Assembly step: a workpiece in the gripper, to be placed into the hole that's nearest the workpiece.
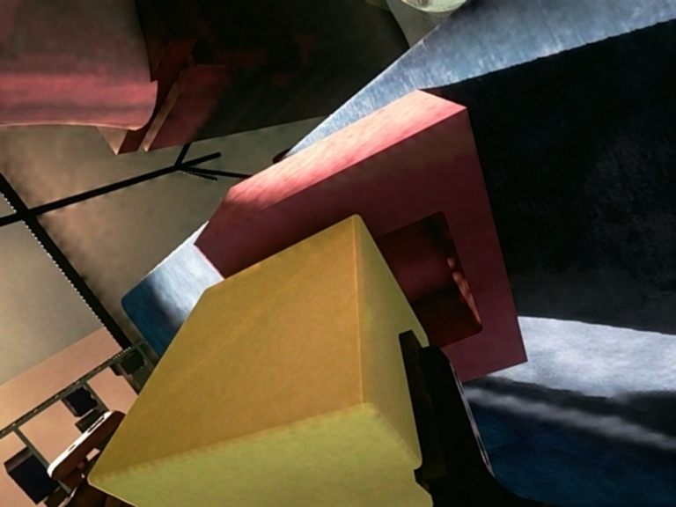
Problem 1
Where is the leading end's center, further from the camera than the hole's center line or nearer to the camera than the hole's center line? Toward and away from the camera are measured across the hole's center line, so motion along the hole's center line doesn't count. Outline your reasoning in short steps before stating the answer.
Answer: Leading end at (319, 315), hole at (385, 311)
Gap along the axis ≈ 2.5 mm
Pushed straight in, it lands at (320, 311)
Its miss has a component of 7.8 px nearer to the camera
Scale that way ≈ 1.66 px/mm
Offset = 7.8 / 1.66 = 4.7 mm
Answer: nearer

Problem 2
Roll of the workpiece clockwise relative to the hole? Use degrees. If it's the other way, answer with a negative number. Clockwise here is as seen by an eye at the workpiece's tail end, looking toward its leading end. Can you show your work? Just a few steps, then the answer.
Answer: Across its leading end, its midline runs from (252, 342) to (398, 284)
Matched to the hole, that would run from (250, 340) to (399, 286)
So it's rolled about 2° anticlockwise
Answer: -2

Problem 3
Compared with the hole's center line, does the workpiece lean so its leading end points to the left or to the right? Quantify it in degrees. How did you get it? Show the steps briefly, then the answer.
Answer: Leading end at (319, 315)
50 mm back along its center line: (310, 432)
If it were straight, that would be at (319, 431)
The difference has a component of 8.9 px to the left
At about 3.29 px/mm, that's 8.9 / 3.29 = 2.7 mm
Its tail end leans asin(2.7 / 50) = 3° that way, so its leading end points to the right
Answer: 3° right

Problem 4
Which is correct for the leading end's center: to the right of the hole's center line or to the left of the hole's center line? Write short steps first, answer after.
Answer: Leading end at (319, 315), hole at (385, 311)
Gap along the axis ≈ 2.5 mm
Pushed straight in, it lands at (320, 311)
Its miss has a component of 64.8 px to the left
Scale that way ≈ 2.24 px/mm
Offset = 64.8 / 2.24 = 28.9 mm
Answer: left

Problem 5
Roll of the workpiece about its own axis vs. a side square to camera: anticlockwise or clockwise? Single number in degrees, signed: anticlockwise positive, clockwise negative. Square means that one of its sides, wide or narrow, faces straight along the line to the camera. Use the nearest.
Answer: 34

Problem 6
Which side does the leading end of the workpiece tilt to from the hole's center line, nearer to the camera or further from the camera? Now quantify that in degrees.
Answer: 0°

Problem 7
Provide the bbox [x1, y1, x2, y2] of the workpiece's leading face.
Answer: [198, 211, 429, 384]

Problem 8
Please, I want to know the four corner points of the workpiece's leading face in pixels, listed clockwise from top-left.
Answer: (198, 288), (358, 211), (429, 339), (294, 384)

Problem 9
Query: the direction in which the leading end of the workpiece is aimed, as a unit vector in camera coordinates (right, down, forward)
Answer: [0.01, -0.54, 0.84]

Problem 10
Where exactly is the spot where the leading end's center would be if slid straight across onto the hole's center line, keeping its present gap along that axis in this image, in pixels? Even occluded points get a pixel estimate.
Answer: (386, 315)

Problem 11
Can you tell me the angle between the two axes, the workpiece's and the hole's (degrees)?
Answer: 3

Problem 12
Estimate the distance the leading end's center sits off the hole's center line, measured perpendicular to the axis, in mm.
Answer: 29.3
